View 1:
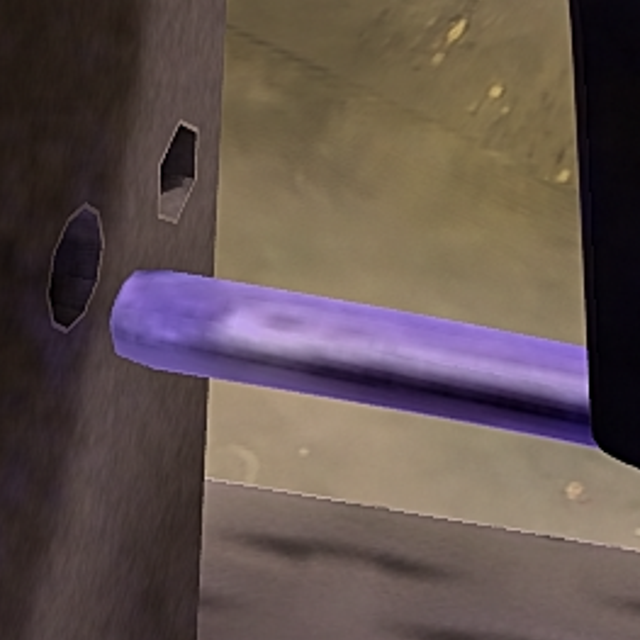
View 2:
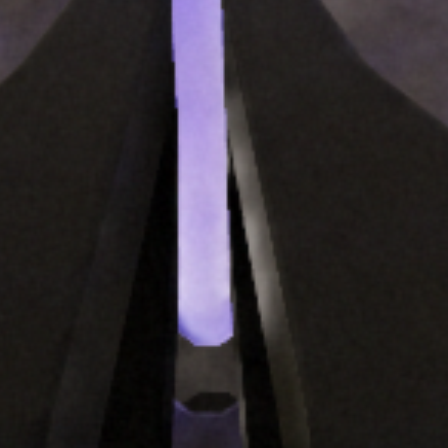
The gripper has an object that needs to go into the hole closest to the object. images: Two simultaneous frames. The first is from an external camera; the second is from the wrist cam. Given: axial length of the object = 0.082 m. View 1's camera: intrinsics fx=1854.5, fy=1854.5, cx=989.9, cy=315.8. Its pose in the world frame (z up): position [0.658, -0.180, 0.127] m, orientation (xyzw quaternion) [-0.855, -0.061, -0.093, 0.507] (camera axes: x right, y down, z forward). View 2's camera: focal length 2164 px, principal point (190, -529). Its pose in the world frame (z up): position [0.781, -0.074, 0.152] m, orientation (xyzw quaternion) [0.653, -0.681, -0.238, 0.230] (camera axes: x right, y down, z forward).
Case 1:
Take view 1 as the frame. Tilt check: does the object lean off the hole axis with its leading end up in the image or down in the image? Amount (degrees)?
0°
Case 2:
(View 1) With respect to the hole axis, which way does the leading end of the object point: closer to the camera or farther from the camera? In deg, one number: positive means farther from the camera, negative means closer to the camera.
0
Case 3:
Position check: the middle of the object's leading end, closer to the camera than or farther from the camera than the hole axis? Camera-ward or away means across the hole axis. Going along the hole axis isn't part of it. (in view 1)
farther
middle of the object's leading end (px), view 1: (118, 311)
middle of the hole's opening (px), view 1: (76, 268)
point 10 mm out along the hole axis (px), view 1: (225, 297)
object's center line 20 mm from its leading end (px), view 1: (411, 370)
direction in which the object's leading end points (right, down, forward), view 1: [-0.97, -0.21, -0.09]
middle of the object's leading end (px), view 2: (208, 317)
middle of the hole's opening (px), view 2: (208, 366)
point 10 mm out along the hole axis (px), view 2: (203, 301)
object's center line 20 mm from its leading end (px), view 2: (201, 178)
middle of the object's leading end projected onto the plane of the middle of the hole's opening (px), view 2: (209, 336)
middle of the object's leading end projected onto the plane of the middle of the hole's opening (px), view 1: (75, 303)
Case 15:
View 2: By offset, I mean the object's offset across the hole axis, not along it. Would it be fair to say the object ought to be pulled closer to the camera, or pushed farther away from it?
pulled
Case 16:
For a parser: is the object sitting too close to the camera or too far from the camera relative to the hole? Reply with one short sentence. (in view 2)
It is too far from the camera.
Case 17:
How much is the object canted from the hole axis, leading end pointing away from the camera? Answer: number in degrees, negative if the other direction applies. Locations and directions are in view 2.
0
